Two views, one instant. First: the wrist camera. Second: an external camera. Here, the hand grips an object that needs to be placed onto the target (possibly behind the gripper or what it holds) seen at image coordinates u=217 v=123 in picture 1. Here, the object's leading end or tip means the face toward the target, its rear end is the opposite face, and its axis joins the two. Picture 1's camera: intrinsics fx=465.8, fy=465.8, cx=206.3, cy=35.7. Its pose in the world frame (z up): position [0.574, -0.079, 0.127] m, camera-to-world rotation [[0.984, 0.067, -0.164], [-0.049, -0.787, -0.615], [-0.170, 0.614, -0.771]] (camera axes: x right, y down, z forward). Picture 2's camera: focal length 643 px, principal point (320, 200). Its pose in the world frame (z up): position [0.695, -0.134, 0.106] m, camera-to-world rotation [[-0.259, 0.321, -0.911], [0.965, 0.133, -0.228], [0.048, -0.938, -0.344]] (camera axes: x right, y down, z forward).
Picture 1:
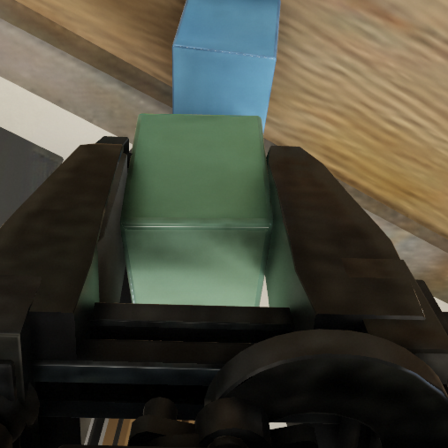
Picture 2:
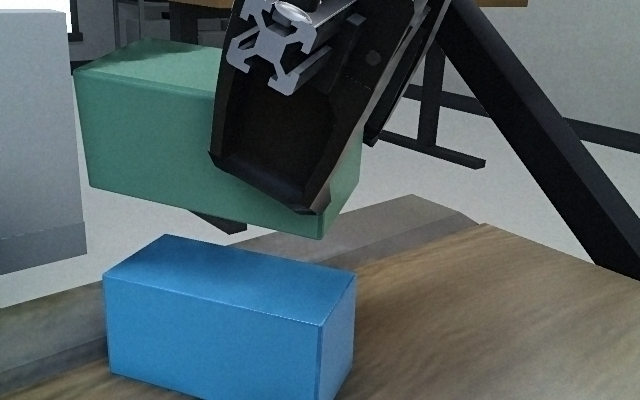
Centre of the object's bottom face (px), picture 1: (198, 190)
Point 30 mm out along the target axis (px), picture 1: (200, 208)
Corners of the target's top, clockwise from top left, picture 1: (170, 43), (278, 58), (255, 186), (171, 171)
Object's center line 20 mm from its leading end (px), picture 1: (197, 259)
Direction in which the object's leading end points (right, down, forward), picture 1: [0.01, -0.58, 0.81]
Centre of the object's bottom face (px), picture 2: (227, 185)
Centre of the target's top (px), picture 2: (232, 273)
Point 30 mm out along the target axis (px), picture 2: (232, 162)
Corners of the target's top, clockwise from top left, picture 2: (98, 273), (165, 232), (360, 272), (321, 326)
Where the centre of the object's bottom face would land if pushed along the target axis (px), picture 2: (227, 268)
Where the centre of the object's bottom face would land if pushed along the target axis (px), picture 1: (212, 127)

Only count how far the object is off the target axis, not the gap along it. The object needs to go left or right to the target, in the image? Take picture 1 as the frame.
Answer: Right

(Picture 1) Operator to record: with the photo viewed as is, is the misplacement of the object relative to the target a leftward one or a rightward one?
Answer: Leftward

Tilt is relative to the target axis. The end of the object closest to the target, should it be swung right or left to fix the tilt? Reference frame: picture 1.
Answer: It should be swung right.

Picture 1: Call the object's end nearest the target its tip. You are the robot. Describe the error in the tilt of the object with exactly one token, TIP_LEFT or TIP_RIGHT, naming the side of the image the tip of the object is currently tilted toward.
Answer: TIP_LEFT

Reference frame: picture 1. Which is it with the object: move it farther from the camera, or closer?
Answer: Move it closer to the camera, 2.5 mm.

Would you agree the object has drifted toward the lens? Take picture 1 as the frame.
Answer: No

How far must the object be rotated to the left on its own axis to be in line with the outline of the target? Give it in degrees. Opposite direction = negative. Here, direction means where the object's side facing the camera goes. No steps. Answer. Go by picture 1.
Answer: -2

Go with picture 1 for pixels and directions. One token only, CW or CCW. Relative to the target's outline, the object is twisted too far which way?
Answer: CCW

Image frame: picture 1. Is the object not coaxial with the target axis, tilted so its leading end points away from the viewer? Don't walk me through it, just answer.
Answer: Yes
